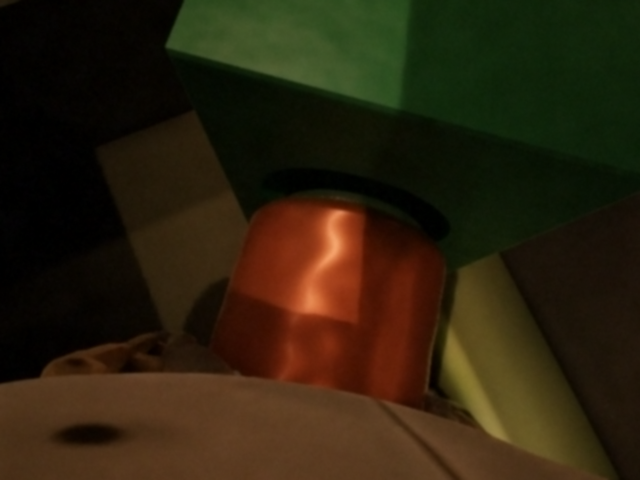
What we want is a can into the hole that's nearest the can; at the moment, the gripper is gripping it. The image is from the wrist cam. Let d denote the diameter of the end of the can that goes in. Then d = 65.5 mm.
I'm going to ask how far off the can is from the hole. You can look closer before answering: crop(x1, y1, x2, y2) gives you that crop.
crop(220, 100, 540, 420)
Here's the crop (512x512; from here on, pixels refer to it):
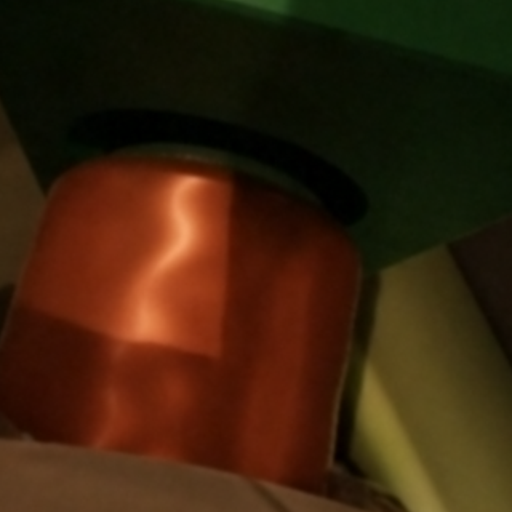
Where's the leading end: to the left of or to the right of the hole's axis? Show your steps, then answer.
Leading end at (210, 196), hole at (211, 180)
Gap along the axis ≈ 4.4 mm
Pushed straight in, it lands at (215, 177)
Its miss has a component of 3.3 px right
Scale that way ≈ 4.64 px/mm
Offset = 3.3 / 4.64 = 0.7 mm
Answer: Right
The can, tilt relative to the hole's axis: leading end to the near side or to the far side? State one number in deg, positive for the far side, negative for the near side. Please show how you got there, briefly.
If it were straight, the can would be seen about 73° from end-on
It's seen about 68° from end-on
Its back end leans 73 - 68 = 5° to the near side, so its leading end points to the far side
Answer: 5
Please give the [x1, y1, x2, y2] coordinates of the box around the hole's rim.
[64, 108, 368, 232]
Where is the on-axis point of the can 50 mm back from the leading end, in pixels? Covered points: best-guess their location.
(151, 436)
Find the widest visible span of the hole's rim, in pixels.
314 px
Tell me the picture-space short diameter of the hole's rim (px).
99 px
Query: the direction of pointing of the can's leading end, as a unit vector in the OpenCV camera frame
[0.25, -0.92, 0.31]
